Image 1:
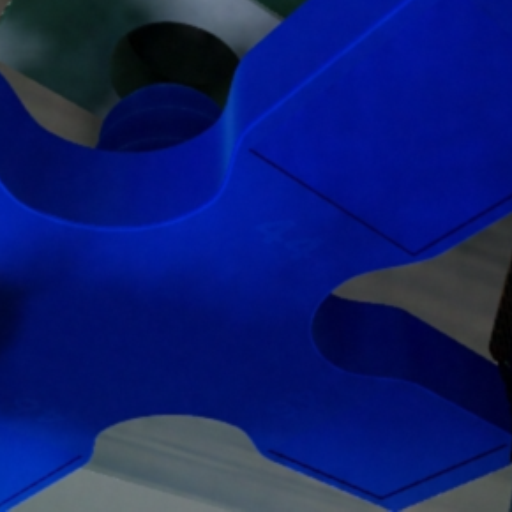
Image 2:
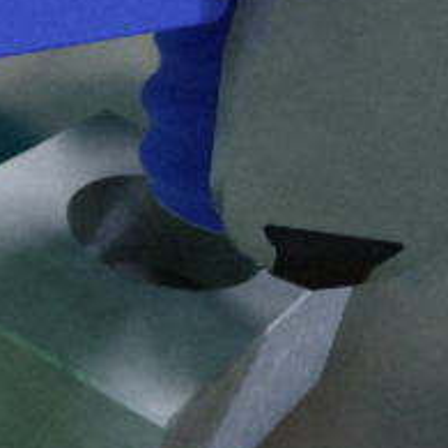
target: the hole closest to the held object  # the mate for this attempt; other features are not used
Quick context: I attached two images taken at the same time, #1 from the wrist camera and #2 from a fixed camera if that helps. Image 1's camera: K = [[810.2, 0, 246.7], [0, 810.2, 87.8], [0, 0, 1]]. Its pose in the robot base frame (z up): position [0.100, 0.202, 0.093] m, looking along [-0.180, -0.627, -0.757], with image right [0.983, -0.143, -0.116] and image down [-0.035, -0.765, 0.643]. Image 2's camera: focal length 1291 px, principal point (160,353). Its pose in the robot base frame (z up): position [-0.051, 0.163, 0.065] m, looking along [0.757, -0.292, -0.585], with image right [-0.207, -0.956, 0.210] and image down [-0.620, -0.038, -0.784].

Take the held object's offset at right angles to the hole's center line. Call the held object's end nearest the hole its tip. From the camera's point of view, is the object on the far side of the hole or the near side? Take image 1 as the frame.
The far side

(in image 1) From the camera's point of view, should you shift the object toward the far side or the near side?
The near side
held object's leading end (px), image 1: (170,119)
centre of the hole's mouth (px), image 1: (177,78)
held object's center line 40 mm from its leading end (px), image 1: (150,333)
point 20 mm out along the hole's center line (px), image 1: (152,165)
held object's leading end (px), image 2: (224,204)
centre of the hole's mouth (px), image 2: (169,229)
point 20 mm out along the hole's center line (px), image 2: (211,61)
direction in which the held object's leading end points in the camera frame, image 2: [-0.20, 0.85, 0.48]
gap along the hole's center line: 4.4 mm
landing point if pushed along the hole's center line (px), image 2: (215,238)
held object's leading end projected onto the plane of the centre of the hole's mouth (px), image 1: (175,102)
